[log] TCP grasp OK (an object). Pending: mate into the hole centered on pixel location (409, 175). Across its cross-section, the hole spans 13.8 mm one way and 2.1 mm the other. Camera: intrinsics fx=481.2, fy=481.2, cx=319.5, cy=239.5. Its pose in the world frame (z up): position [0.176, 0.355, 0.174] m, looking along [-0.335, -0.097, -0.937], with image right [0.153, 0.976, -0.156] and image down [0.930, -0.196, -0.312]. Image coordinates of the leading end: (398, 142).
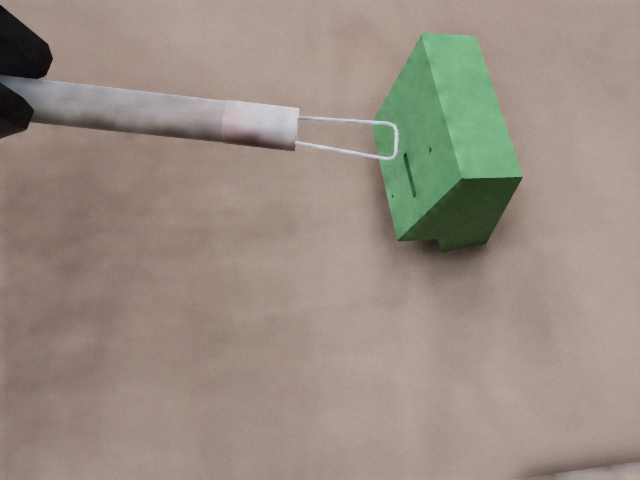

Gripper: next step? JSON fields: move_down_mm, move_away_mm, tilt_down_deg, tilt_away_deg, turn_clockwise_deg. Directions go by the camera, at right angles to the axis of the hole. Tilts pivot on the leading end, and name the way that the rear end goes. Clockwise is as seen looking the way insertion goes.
{"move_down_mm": 9.1, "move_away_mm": -3.4, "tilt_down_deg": 7, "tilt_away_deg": -15, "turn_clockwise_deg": -1}
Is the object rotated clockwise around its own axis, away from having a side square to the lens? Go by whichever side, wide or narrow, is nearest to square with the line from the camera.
No
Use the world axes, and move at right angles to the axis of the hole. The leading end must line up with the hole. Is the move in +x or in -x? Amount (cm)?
+x, 1.0 cm
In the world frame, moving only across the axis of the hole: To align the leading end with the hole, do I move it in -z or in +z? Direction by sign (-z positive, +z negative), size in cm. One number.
+0.2
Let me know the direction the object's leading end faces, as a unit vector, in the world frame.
[0.24, 0.95, -0.21]
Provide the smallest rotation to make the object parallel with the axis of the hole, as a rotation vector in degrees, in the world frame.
[-10, 5, 13]
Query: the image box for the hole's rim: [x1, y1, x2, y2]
[403, 151, 416, 199]
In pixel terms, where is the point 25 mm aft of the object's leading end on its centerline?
(309, 132)
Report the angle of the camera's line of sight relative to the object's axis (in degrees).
81 deg
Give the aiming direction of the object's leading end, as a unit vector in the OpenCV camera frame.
[0.99, 0.10, 0.03]
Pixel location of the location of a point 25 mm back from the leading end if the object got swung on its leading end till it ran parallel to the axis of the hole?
(312, 142)
